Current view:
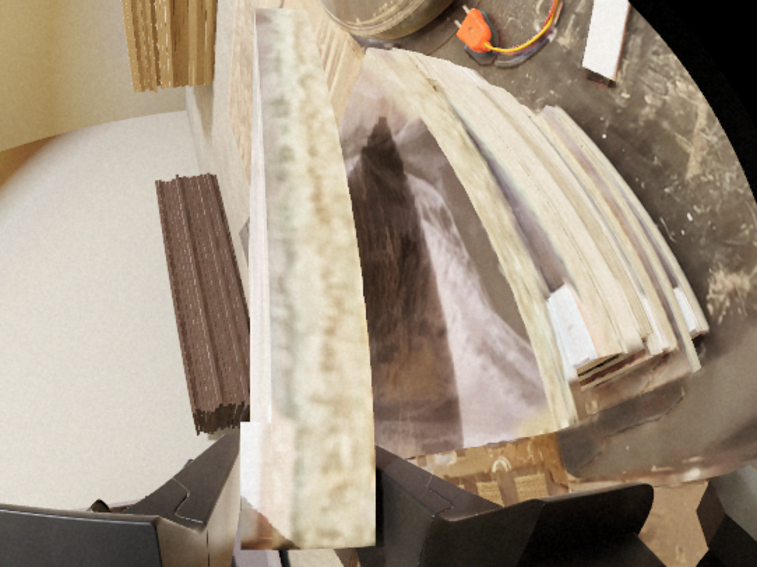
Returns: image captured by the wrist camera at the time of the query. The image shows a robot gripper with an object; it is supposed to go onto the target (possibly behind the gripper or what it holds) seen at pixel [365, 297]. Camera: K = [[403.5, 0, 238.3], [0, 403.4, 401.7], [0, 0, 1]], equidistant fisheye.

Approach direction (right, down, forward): [0.98, -0.18, 0.11]
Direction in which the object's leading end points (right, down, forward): [1.00, 0.00, -0.01]
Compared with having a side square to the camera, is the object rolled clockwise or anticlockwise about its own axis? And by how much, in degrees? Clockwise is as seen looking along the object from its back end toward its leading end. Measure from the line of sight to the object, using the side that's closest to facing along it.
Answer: 23 deg anticlockwise
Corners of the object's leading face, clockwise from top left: (306, 9), (375, 545), (279, 490), (274, 253)
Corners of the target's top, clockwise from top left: (369, 45), (555, 433), (345, 466), (291, 255)
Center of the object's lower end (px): (295, 307)
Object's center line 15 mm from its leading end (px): (265, 307)
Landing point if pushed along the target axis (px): (384, 297)
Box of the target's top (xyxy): [291, 45, 555, 466]
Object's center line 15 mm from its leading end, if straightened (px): (266, 311)
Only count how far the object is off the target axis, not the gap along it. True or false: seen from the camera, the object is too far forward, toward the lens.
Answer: True
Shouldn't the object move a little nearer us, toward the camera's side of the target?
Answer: No
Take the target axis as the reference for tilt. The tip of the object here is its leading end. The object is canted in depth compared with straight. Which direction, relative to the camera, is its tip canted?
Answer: Toward the camera
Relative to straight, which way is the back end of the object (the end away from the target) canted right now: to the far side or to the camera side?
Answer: Far side
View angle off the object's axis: 82 deg
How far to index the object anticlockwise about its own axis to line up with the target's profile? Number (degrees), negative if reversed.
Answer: 1
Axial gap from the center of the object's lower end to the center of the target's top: 49.7 mm
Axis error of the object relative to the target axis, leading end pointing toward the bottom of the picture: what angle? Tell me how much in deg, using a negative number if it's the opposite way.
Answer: 9
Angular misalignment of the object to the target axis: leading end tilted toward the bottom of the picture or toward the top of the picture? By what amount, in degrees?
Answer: 9 deg down
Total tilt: 12 deg
